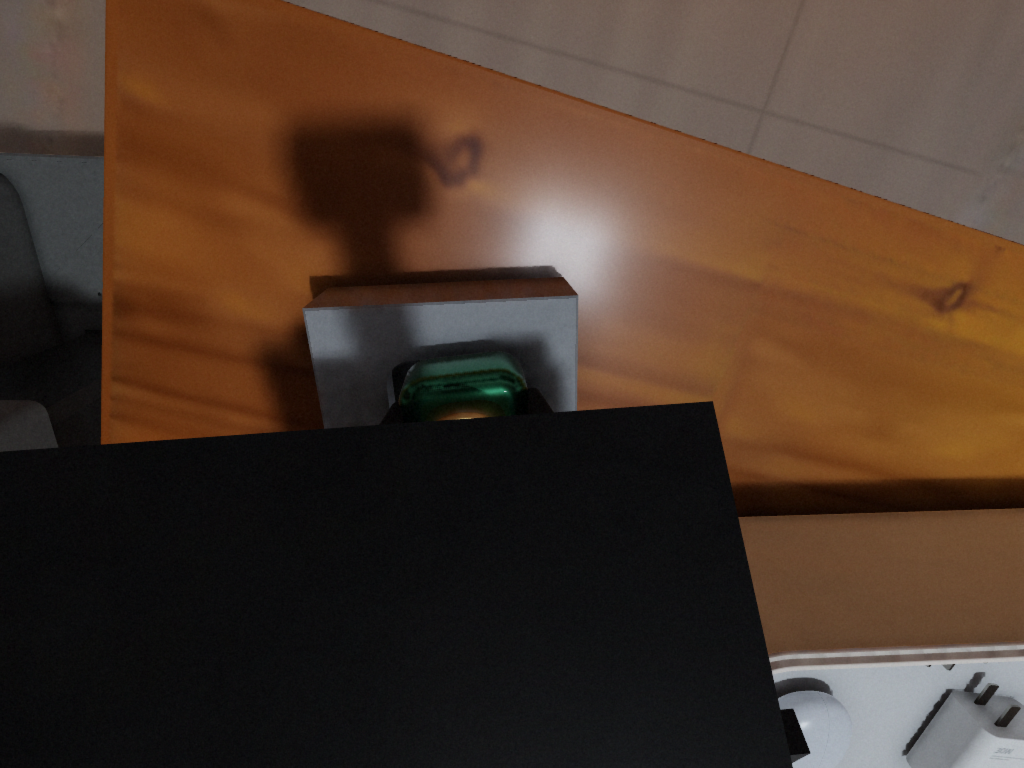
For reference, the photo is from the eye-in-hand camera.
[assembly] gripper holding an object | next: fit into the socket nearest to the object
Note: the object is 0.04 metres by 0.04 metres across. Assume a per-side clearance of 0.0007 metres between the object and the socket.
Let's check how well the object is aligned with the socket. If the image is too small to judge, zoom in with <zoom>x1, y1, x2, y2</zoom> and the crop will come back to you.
<zoom>350, 290, 630, 570</zoom>
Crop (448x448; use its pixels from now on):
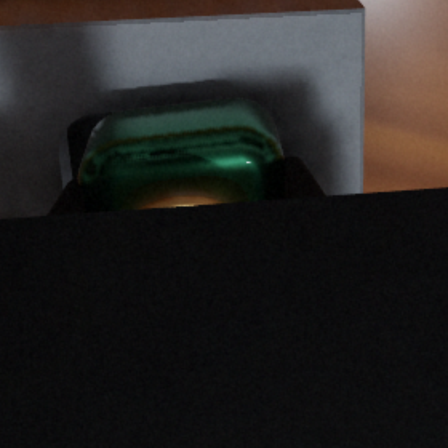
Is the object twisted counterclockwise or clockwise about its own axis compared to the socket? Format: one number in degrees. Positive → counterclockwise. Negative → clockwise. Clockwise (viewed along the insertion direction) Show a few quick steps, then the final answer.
Across its leading end, its midline runs from [100, 197] to [279, 176]
Matched to the socket, that would run from [100, 191] to [279, 181]
So it's rolled about 4° counterclockwise
Final answer: 4
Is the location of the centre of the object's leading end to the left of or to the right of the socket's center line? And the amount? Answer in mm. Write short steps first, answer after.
Leading end at [190, 186], socket at [159, 198]
Gap along the axis ≈ 2.3 mm
Pushed straight in, it lands at [190, 182]
Its miss has a component of 29.9 px right
Scale that way ≈ 4.54 px/mm
Offset = 29.9 / 4.54 = 6.6 mm
Final answer: Right, 6.6 mm
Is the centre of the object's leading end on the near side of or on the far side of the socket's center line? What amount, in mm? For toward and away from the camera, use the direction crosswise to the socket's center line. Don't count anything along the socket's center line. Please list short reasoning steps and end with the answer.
Leading end at [190, 186], socket at [159, 198]
Gap along the axis ≈ 2.3 mm
Pushed straight in, it lands at [190, 182]
Its miss has a component of 18.4 px to the near side
Scale that way ≈ 4.12 px/mm
Offset = 18.4 / 4.12 = 4.5 mm
Final answer: Near side, 4.5 mm
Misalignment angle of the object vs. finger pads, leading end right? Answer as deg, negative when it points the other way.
0
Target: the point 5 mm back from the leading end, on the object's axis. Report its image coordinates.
[189, 196]
